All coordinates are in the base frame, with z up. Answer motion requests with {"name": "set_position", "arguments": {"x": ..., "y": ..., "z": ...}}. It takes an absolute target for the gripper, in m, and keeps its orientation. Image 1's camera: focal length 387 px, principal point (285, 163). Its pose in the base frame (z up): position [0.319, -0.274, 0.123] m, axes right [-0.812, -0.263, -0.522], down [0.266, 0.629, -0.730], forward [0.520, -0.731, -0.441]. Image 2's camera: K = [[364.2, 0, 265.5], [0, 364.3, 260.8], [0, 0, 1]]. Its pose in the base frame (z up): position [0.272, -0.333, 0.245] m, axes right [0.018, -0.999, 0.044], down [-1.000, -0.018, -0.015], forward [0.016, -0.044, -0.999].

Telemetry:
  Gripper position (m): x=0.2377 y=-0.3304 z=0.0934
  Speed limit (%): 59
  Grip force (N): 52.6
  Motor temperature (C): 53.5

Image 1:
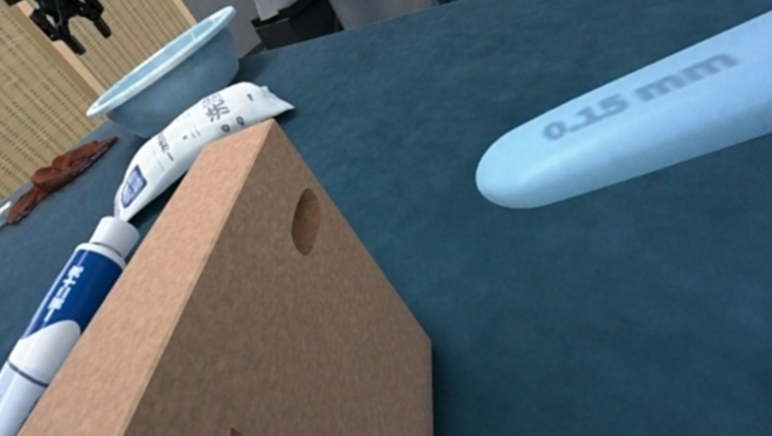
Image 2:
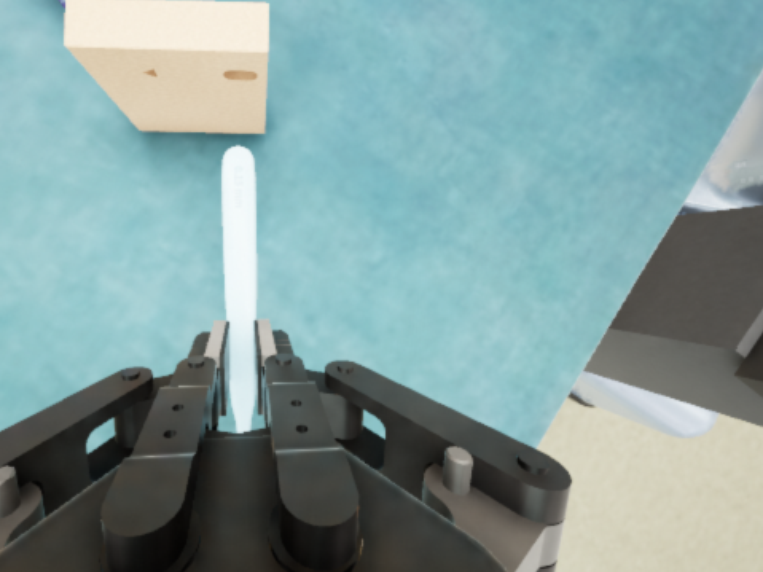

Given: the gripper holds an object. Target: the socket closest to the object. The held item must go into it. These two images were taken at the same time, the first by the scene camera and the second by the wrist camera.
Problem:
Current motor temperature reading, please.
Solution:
53.5 C
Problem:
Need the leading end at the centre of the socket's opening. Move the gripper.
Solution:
{"name": "set_position", "arguments": {"x": 0.2711, "y": -0.3308, "z": 0.0937}}
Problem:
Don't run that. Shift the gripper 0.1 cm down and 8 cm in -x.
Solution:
{"name": "set_position", "arguments": {"x": 0.1577, "y": -0.3304, "z": 0.0924}}
